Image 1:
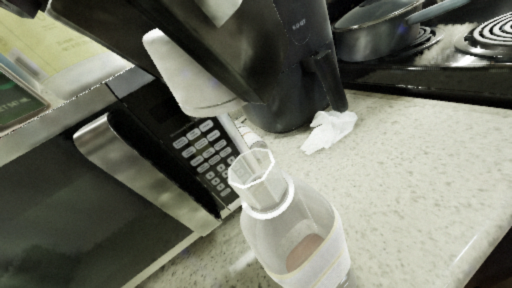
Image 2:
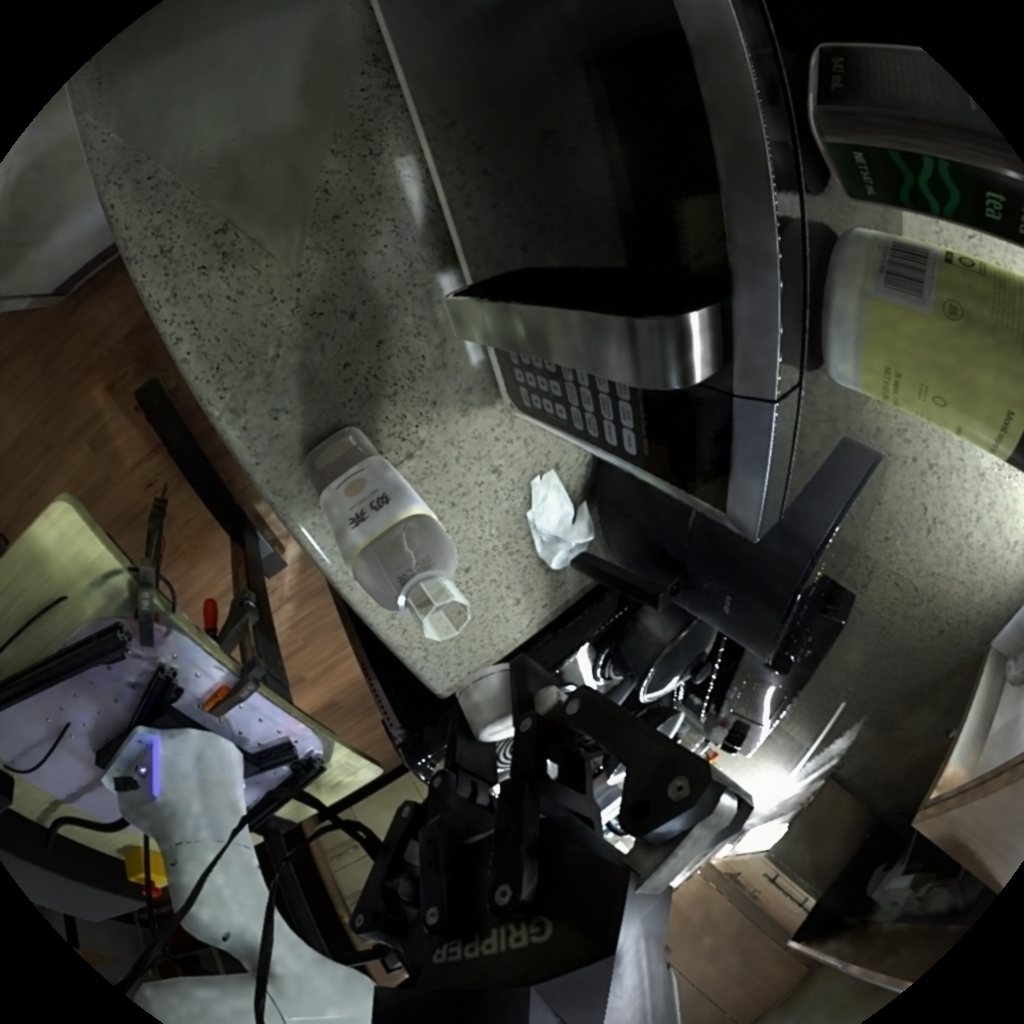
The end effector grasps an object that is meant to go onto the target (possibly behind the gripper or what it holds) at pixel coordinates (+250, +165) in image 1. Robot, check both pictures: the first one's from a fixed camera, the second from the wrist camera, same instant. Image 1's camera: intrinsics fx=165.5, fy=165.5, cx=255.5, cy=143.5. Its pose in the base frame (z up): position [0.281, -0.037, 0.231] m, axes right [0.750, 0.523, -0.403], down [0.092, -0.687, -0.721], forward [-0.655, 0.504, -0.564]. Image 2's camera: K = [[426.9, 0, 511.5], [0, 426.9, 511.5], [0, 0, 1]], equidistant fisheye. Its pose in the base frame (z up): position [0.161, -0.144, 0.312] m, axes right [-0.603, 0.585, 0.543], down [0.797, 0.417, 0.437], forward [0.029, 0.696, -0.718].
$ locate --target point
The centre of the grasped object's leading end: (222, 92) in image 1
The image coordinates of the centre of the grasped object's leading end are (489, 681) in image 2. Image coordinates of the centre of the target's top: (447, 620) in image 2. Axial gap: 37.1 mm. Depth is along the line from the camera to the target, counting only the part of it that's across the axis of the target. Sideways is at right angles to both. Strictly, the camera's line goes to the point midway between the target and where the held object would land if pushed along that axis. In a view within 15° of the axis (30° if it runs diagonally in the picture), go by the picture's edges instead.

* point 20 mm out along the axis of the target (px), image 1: (230, 135)
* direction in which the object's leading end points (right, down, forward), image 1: [0.23, 0.68, 0.69]
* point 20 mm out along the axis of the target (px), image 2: (467, 648)
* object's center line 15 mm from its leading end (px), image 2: (503, 711)
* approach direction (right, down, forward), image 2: [-0.54, -0.44, 0.72]
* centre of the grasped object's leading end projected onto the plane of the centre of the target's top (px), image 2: (450, 628)
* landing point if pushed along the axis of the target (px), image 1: (261, 159)

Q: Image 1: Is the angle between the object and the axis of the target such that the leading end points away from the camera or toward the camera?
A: away

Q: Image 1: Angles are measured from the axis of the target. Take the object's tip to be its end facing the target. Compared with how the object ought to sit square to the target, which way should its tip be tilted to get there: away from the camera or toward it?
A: Toward it

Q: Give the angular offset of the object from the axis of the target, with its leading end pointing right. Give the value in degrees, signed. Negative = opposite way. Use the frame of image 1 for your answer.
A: -7

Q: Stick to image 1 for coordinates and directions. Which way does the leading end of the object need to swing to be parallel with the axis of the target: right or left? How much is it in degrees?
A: 7° right

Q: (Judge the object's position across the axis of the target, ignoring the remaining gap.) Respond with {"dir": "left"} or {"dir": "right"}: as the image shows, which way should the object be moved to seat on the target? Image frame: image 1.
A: {"dir": "left"}

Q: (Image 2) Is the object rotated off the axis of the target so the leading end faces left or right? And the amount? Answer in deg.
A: 11° right

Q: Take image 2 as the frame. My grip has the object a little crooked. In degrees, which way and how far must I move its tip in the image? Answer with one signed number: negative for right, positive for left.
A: 11°
